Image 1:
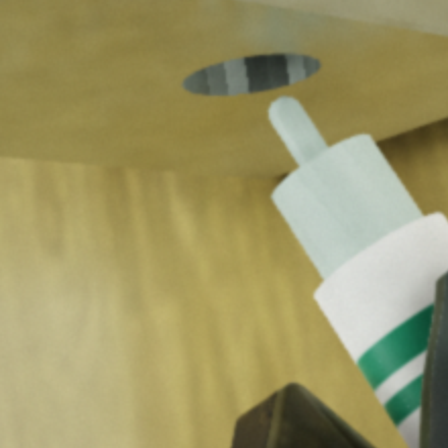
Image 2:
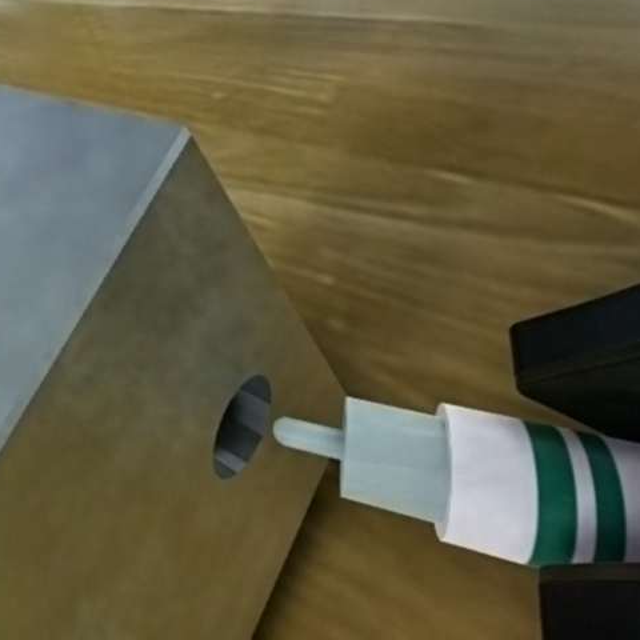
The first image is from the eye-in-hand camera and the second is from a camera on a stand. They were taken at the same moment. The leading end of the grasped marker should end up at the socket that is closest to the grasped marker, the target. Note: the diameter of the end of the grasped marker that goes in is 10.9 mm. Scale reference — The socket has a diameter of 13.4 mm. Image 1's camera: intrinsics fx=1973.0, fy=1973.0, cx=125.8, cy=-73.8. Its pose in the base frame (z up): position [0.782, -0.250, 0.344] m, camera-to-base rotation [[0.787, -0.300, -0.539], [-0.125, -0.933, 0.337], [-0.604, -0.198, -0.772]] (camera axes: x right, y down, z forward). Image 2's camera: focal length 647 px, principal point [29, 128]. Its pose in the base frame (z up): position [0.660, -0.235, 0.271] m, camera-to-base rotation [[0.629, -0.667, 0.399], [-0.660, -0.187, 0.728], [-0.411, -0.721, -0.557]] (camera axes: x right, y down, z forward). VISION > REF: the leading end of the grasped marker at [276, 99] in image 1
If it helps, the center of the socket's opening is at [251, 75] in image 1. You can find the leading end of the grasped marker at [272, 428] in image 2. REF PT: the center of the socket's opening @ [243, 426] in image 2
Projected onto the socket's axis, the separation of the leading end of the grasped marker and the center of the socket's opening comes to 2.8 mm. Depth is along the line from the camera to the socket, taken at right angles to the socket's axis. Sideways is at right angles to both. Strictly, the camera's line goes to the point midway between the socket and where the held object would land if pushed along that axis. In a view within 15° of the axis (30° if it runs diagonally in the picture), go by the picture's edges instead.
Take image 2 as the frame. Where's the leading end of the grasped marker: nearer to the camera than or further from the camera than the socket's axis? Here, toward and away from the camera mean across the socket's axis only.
Further
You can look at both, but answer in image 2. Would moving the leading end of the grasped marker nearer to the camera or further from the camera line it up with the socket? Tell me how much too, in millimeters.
Nearer, 1.2 mm
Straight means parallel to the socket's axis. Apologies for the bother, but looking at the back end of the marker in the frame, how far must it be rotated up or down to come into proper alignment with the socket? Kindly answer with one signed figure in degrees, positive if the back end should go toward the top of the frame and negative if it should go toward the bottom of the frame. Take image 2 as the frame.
-16°
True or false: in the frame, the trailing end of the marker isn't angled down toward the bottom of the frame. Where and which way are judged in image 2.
True
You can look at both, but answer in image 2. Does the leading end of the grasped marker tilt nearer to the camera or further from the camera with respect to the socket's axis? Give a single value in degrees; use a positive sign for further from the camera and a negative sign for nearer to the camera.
-17
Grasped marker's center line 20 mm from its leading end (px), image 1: [392, 276]
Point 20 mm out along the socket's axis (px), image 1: [284, 281]
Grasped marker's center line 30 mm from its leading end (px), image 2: [578, 503]
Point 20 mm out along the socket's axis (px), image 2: [419, 527]
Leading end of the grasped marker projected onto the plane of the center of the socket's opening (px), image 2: [252, 416]
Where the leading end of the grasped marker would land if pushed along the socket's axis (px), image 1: [271, 71]
